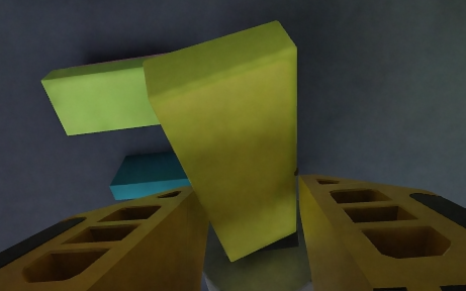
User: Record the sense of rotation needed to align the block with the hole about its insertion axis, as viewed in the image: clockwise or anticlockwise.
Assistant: clockwise
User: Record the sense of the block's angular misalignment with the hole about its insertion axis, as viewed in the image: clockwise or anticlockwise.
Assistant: anticlockwise
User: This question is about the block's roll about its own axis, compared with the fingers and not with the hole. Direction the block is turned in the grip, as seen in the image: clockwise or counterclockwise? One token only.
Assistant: counterclockwise
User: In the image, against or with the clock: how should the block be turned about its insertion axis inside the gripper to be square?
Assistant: with the clock
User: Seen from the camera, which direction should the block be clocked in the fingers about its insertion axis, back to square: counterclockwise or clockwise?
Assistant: clockwise
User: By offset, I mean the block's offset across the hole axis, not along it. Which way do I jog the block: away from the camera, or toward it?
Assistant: away
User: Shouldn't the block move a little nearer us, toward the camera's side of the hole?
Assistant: No
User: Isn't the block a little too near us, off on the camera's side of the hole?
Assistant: Yes
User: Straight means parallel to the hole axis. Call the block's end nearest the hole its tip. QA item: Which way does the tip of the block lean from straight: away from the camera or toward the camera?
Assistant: The tip leans 19° away from the camera.
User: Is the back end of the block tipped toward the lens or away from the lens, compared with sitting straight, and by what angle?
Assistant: Toward the lens, 19°
